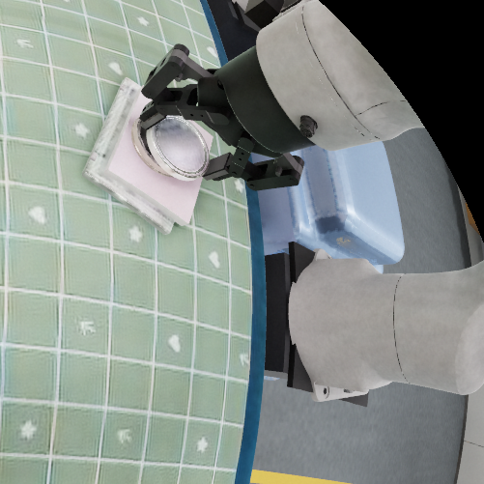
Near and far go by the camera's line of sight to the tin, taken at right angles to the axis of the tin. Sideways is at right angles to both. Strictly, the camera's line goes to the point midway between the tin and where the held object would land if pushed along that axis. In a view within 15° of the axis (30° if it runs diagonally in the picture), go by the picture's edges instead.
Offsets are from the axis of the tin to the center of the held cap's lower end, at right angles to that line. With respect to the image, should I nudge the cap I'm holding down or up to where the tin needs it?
up
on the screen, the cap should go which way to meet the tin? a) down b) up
b
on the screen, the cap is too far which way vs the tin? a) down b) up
a
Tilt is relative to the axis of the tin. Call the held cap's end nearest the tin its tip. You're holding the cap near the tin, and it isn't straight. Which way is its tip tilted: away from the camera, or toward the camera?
away
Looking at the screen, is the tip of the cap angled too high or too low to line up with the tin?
Too high
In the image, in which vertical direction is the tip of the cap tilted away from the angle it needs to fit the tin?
Up
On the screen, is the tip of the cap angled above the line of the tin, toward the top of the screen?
Yes
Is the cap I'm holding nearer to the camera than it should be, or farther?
It's farther than it should be.
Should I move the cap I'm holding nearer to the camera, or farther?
I should move it nearer.
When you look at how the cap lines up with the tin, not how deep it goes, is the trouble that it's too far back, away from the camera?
Yes
